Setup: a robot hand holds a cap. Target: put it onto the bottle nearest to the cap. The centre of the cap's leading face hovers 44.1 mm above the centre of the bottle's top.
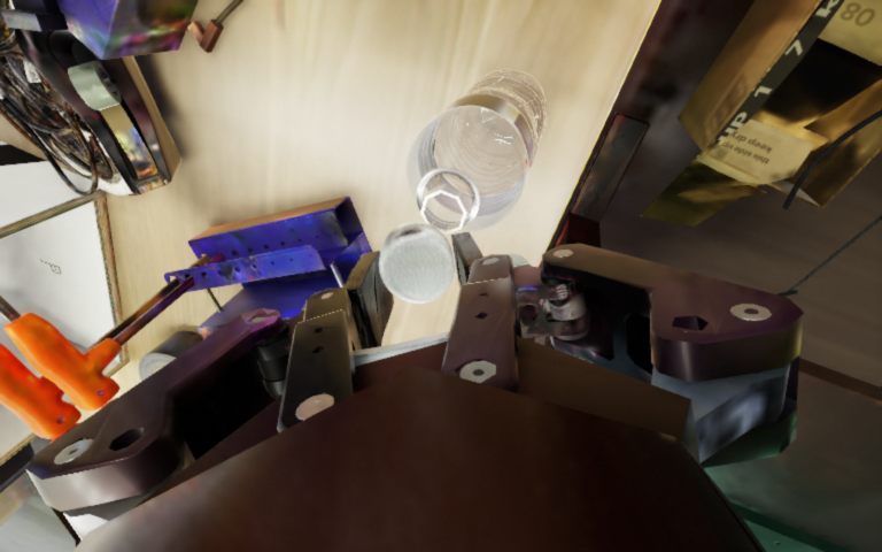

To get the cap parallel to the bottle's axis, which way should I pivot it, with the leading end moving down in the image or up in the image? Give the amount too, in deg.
12 degrees up
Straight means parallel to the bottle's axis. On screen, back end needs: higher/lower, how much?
Lower, 12°
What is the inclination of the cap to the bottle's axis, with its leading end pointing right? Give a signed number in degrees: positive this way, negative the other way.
-16
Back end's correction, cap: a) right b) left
b
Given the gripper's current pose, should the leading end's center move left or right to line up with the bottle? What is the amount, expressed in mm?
2.0 mm left
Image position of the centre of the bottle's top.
(443, 212)
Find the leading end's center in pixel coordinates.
(416, 257)
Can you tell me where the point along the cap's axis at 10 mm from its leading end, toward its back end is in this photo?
(415, 266)
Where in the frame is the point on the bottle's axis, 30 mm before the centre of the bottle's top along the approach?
(423, 243)
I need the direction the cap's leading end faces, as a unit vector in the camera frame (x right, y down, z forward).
[-0.02, -0.33, 0.94]
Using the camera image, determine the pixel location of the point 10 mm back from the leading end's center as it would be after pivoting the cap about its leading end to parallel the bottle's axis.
(407, 271)
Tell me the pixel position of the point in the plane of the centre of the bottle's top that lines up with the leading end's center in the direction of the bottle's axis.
(447, 210)
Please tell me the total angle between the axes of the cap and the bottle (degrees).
20
